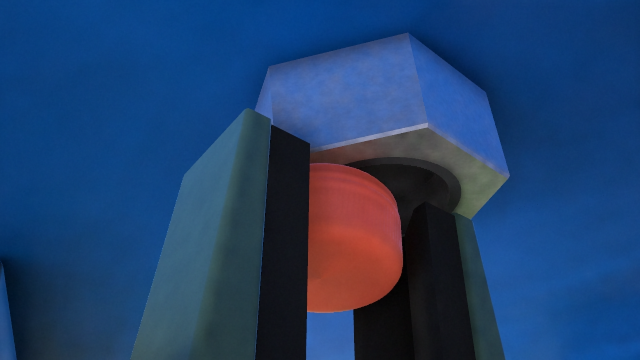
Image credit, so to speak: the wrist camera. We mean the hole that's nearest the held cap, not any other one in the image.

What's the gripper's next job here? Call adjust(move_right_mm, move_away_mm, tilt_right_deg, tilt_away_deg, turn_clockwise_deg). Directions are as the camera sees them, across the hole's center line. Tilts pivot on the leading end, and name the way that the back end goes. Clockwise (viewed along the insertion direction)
adjust(9.9, 8.1, 6, 8, 0)
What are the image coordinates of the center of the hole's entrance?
[374, 206]
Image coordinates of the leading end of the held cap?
[322, 209]
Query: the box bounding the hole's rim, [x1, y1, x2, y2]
[299, 164, 449, 241]
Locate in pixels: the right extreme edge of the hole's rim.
[450, 196]
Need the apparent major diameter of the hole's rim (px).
152 px
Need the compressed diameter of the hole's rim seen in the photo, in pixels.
74 px
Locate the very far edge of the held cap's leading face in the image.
[329, 250]
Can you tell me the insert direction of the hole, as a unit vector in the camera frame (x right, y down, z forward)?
[-0.10, -0.84, 0.53]
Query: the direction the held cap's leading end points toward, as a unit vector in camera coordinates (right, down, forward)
[0.02, -0.77, 0.64]
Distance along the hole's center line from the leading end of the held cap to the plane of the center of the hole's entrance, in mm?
4 mm
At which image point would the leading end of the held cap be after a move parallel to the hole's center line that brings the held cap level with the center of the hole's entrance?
[321, 192]
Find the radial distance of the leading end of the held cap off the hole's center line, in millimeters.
13 mm
